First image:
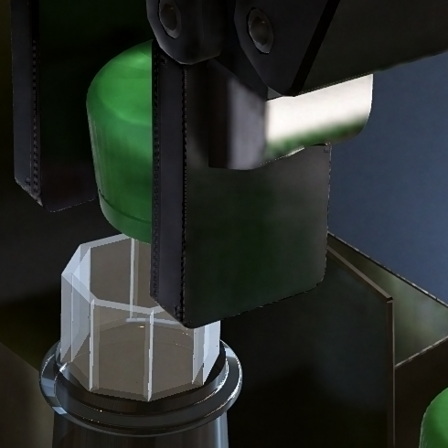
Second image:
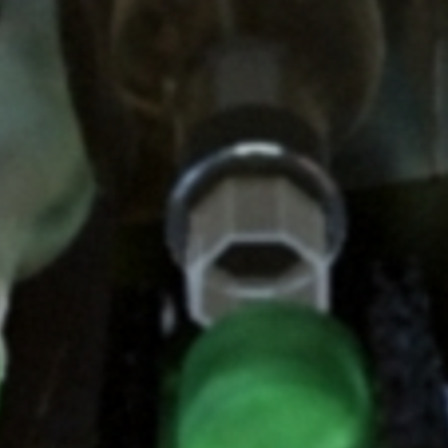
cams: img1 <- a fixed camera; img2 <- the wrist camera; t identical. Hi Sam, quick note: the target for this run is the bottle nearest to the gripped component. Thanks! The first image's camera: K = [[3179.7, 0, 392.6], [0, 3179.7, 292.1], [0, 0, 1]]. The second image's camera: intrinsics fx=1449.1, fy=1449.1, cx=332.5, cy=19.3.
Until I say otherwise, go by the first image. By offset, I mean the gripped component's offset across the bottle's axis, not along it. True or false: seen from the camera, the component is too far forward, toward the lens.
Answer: False
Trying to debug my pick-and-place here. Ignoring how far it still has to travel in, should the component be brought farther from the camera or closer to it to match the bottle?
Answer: Closer
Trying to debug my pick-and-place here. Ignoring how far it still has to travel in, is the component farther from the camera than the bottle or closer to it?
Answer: Farther
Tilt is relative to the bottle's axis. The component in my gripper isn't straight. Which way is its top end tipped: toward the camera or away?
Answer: Toward the camera.
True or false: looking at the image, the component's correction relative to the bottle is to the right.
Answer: False
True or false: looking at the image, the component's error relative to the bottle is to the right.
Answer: True
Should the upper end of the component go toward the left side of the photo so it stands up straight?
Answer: No
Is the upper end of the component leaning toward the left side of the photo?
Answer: Yes
